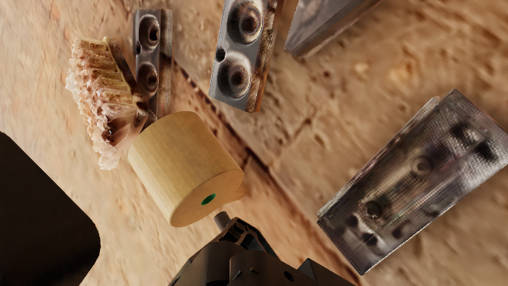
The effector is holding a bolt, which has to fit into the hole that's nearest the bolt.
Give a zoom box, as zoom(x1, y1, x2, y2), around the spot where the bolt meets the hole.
zoom(160, 160, 260, 260)
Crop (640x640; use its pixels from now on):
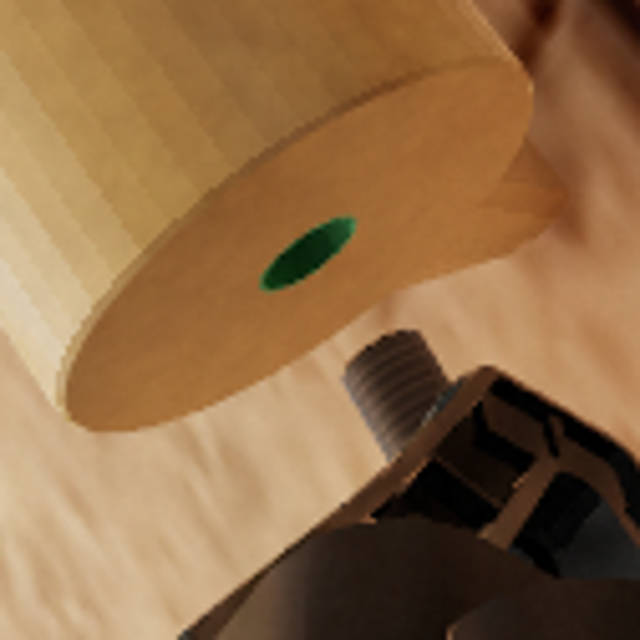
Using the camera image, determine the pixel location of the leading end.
[377, 350]
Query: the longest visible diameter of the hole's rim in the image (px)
108 px
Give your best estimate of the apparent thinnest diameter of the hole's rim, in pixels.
34 px
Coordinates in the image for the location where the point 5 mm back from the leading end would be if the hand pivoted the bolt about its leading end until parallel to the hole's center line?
[416, 404]
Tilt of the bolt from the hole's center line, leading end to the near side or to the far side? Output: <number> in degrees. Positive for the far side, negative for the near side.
0
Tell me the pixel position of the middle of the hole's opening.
[308, 254]
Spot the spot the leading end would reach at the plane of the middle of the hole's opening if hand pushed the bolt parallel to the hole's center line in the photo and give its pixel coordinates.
[316, 266]
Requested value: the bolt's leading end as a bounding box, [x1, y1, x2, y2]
[337, 324, 417, 377]
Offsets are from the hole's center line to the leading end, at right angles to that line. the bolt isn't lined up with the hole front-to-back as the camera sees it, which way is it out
back, away from the camera
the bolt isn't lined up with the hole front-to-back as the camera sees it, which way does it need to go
forward, toward the camera
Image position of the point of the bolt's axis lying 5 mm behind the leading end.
[411, 407]
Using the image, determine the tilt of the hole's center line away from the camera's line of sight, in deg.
71 degrees
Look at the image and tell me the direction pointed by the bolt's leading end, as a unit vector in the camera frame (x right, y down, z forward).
[-0.53, -0.76, 0.38]
